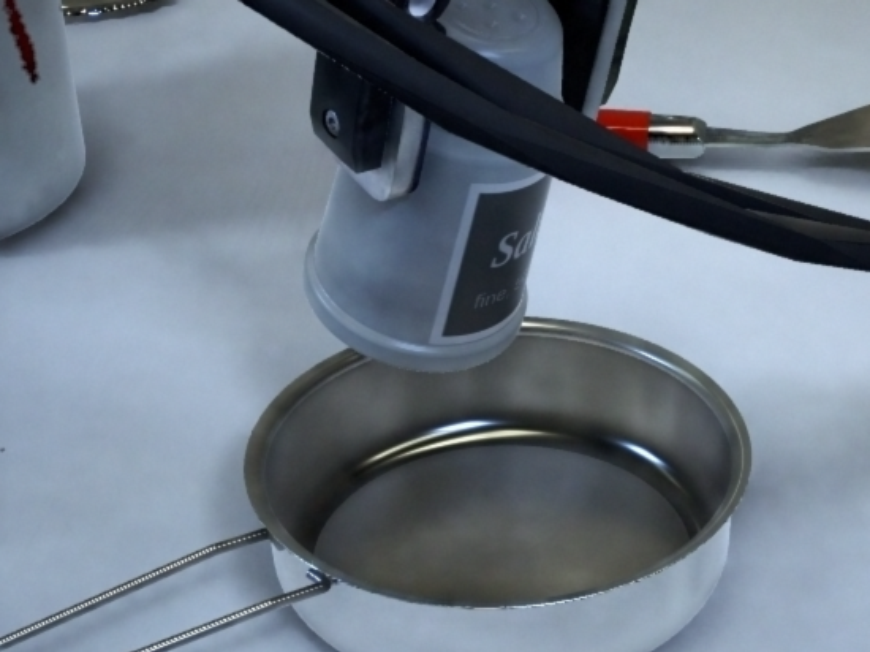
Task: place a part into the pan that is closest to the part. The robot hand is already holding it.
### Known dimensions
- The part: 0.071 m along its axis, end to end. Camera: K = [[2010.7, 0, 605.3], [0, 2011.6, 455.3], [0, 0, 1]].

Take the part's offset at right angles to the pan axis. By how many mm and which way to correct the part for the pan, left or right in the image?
15.5 mm right
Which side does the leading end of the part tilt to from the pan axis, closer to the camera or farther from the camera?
farther
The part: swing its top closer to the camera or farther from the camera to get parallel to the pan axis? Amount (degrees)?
12° farther
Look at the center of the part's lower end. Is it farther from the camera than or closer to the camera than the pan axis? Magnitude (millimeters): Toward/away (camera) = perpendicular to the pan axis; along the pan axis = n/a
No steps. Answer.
34.1 mm farther
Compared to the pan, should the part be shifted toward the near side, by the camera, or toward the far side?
Toward the near side, 34.1 mm.
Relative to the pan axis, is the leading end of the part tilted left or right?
left
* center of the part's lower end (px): (413, 294)
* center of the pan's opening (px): (498, 447)
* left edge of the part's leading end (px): (301, 279)
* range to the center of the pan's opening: 39.3 cm
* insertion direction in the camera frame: [0.00, 0.82, 0.58]
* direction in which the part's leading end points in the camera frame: [-0.26, 0.67, 0.70]
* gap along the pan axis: 15.1 mm
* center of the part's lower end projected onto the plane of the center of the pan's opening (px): (417, 357)
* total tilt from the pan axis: 19°
